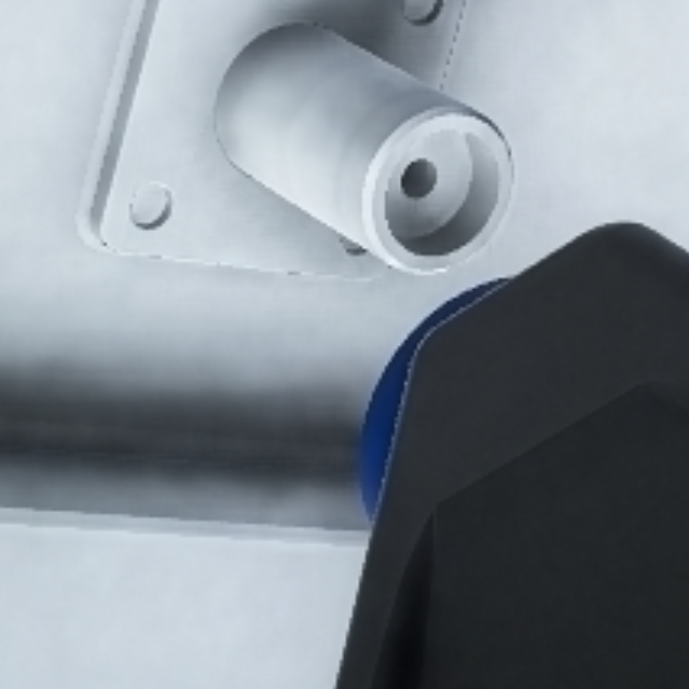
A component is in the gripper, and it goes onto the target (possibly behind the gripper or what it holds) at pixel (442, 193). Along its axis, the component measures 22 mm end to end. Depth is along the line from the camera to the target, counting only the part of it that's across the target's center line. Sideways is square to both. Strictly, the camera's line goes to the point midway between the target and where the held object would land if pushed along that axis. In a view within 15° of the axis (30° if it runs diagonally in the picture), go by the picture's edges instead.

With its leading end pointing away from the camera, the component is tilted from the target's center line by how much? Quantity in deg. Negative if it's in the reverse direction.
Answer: 6
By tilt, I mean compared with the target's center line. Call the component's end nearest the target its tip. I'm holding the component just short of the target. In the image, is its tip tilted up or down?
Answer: Down
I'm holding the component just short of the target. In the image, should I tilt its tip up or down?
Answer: Up
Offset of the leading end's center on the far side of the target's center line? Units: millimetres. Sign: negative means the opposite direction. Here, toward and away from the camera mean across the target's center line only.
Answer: -4.0
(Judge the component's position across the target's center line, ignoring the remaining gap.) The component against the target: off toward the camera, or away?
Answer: toward the camera
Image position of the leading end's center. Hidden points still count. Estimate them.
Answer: (505, 436)
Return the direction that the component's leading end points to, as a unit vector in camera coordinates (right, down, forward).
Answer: [-0.50, -0.18, 0.84]
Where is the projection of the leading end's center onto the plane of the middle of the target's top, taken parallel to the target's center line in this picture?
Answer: (296, 295)
